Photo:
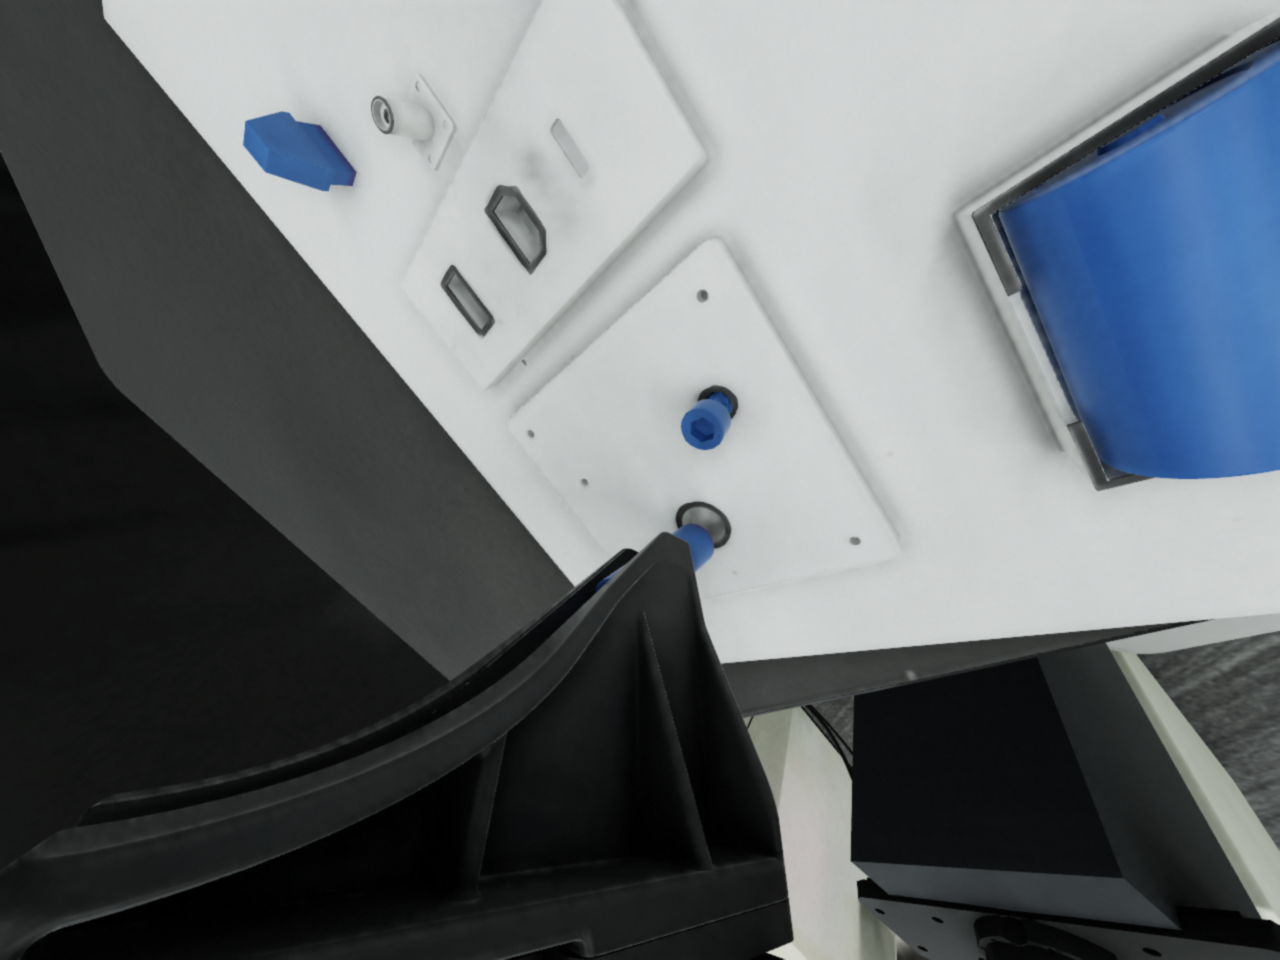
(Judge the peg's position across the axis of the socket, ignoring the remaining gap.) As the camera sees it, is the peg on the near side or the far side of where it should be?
the far side
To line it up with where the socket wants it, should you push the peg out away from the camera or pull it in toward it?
Pull in
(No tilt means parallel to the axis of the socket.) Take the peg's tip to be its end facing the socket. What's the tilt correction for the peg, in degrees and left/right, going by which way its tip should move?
14.4° left
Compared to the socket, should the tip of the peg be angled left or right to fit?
Left.
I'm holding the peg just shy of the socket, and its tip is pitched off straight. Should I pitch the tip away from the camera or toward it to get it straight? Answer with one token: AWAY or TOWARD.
TOWARD
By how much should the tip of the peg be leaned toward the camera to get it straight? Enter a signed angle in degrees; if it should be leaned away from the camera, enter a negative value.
10.5°
